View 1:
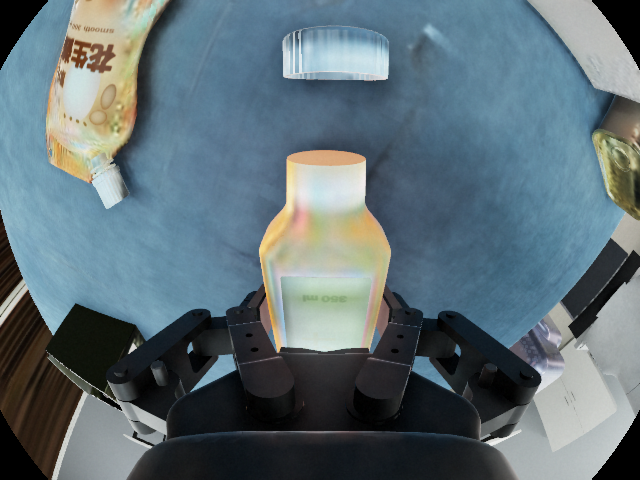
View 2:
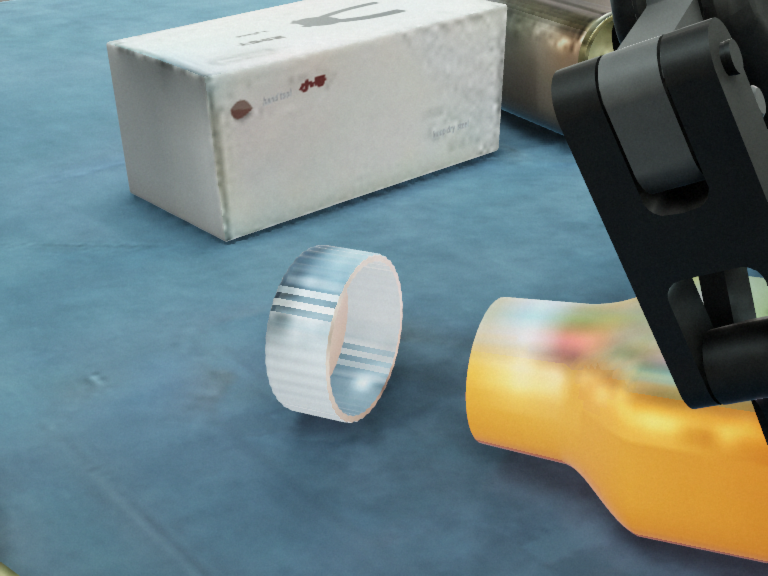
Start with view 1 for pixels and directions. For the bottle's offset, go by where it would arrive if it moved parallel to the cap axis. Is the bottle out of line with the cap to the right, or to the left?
left
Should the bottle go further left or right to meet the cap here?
right
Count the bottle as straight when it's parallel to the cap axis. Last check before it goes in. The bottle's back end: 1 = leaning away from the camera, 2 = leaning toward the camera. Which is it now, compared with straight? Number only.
2
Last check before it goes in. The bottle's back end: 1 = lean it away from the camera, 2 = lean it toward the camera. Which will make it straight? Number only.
1
